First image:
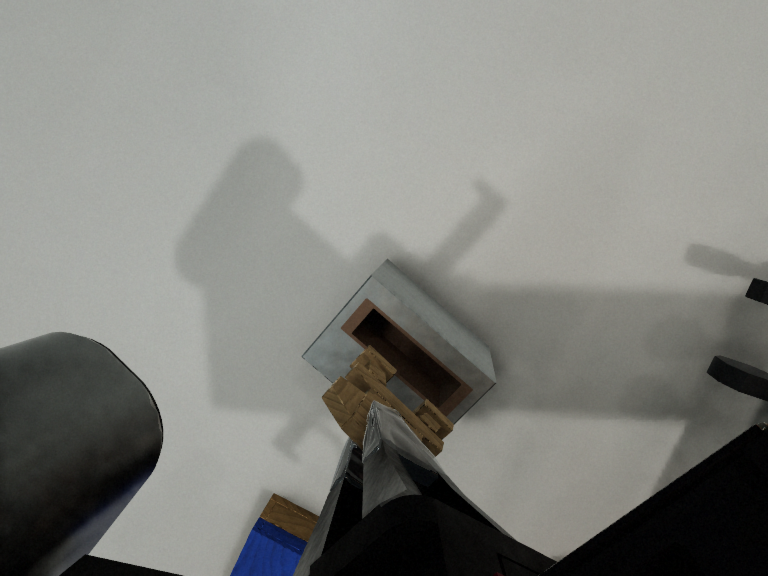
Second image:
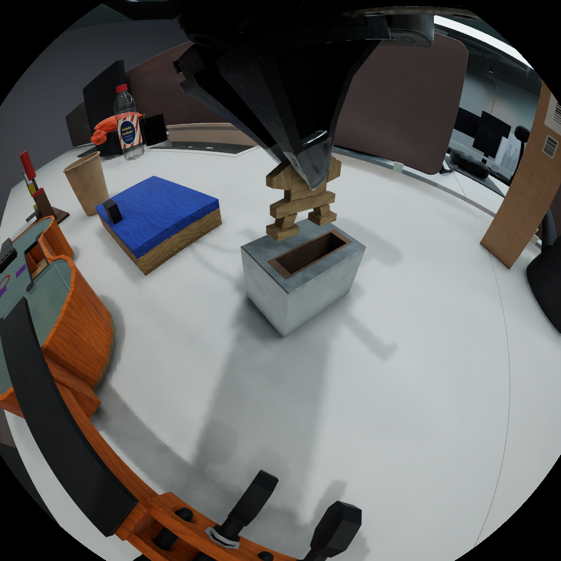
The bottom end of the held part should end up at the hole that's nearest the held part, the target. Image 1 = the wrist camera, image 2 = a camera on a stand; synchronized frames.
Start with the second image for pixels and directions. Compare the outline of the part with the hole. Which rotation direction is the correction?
Counterclockwise
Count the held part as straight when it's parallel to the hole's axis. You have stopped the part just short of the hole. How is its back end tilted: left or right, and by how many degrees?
Left, 2°
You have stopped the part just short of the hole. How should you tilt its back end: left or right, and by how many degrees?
Right, 2°
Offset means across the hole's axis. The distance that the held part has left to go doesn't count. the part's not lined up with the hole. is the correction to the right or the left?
to the right
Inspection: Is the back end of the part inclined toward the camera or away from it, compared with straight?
The back end is inclined 6° away from the camera.
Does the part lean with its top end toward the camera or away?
away
